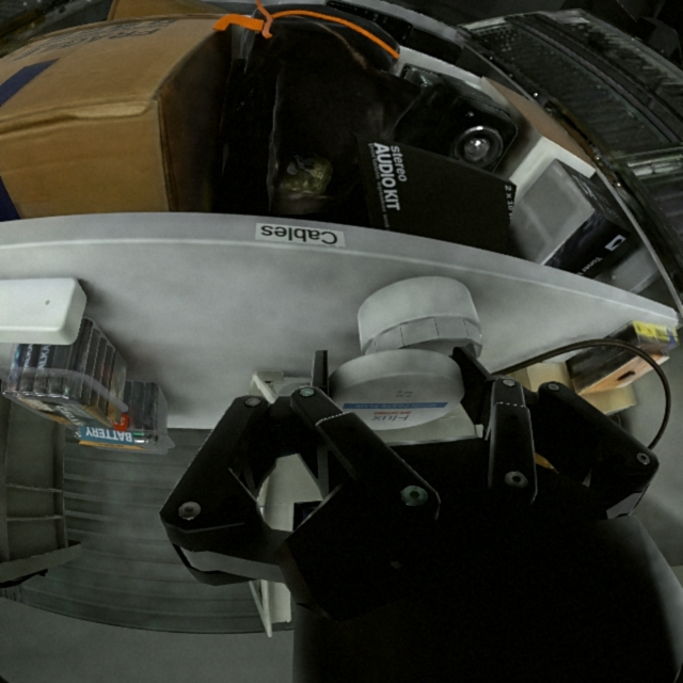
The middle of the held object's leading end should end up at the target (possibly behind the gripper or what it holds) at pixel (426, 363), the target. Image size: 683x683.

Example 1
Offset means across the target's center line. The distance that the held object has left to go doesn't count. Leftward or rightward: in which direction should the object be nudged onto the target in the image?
Rightward

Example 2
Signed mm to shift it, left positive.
-17.4 mm

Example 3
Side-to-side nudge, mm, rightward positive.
17.4 mm

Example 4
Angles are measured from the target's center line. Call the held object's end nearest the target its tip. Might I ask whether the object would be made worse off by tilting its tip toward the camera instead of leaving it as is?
No

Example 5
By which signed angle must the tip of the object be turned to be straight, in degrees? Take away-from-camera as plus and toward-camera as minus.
-9°

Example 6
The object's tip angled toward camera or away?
away
